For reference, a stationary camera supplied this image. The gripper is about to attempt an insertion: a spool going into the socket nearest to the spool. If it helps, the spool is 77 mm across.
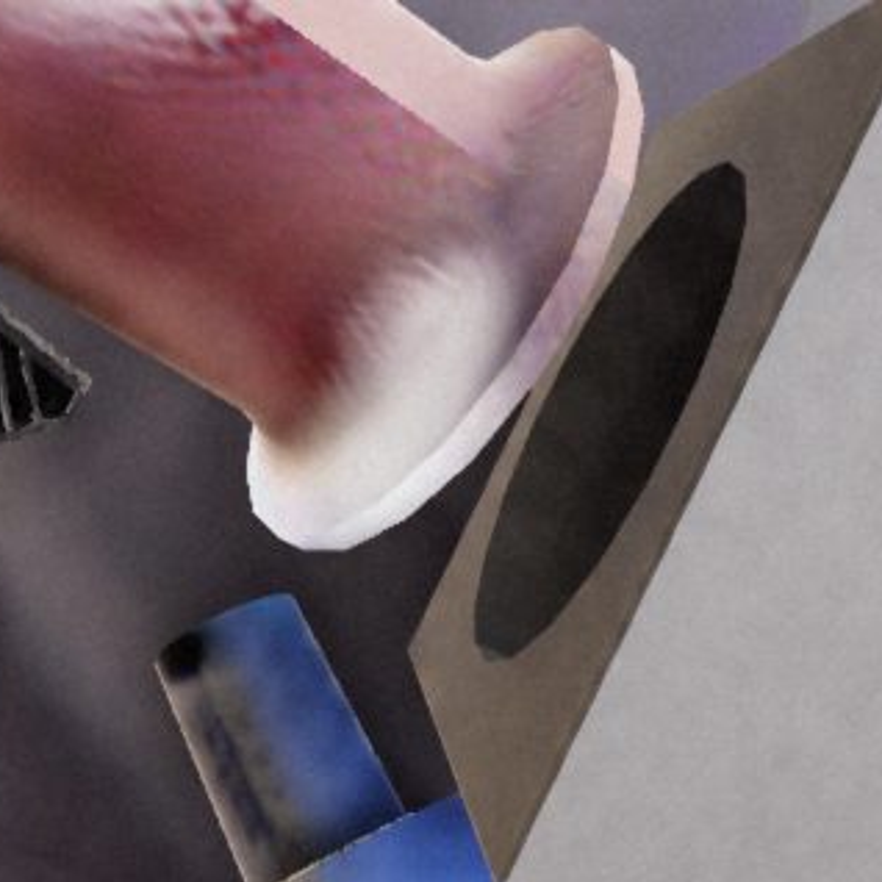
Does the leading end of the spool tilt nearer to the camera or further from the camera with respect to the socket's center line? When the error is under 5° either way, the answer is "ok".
further
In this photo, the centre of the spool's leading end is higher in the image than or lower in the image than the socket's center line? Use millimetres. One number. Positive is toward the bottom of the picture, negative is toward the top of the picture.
-4.9
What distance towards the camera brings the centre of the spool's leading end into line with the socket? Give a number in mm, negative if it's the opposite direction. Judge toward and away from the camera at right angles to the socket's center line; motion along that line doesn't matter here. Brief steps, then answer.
Leading end at [436, 290], socket at [596, 410]
Gap along the axis ≈ 28.4 mm
Pushed straight in, it lands at [619, 383]
Its miss has a component of 7.9 px nearer to the camera
Scale that way ≈ 1.63 px/mm
Offset = 7.9 / 1.63 = 4.8 mm
Answer: -4.8
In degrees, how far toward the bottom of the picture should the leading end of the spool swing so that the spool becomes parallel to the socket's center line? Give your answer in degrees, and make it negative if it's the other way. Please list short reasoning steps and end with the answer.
Leading end at [436, 290]
50 mm back along its center line: [93, 59]
If it were straight, that would be at [76, 108]
The difference has a component of 47.7 px toward the top of the picture
At about 8.41 px/mm, that's 47.7 / 8.41 = 5.7 mm
Its tail end leans asin(5.7 / 50) = 7° that way, so its leading end points toward the bottom of the picture
Answer: -7
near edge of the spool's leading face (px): [552, 357]
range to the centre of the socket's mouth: 18.5 cm
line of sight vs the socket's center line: 77°
